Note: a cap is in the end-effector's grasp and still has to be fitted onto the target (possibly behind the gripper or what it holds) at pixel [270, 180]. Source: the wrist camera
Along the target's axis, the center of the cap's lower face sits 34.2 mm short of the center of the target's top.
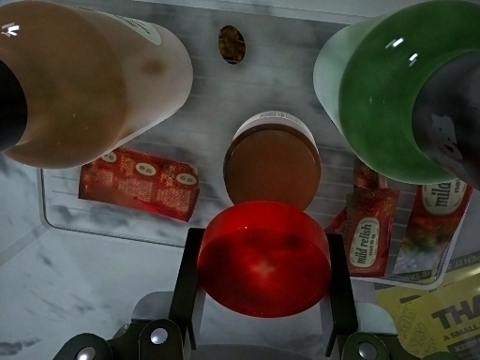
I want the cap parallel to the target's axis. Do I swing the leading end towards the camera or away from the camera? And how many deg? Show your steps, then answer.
If it were straight, the cap would be seen about 29° from end-on
It's seen about 45° from end-on
Its back end leans 45 - 29 = 16° away from the camera, so its leading end points towards the camera
Answer: away, 16°
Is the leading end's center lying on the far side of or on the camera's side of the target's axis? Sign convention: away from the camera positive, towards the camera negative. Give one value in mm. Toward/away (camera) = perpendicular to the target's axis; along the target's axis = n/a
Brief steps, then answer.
Leading end at (264, 249), target at (270, 180)
Gap along the axis ≈ 34.2 mm
Pushed straight on, it lands at (268, 210)
Its miss has a component of 30.5 px away from the camera
Scale that way ≈ 2.16 px/mm
Offset = 30.5 / 2.16 = 14.1 mm
Answer: 14.1
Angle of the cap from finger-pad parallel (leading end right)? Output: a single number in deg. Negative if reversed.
2
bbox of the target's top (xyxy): [225, 134, 318, 222]
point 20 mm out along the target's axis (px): (269, 197)
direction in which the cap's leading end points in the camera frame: [0.11, -0.57, 0.81]
